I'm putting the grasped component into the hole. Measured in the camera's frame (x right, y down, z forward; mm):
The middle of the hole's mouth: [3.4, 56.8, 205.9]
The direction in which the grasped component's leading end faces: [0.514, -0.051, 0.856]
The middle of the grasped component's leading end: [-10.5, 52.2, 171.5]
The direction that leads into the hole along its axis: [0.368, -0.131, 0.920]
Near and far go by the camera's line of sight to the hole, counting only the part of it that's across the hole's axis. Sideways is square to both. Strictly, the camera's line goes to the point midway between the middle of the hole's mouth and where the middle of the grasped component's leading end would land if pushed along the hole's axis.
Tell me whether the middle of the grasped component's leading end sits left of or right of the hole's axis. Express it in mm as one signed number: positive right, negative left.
-6.6

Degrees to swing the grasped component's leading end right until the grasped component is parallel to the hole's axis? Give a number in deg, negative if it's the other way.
-10

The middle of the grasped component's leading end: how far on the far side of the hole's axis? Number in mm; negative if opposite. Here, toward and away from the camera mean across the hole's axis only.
-6.7
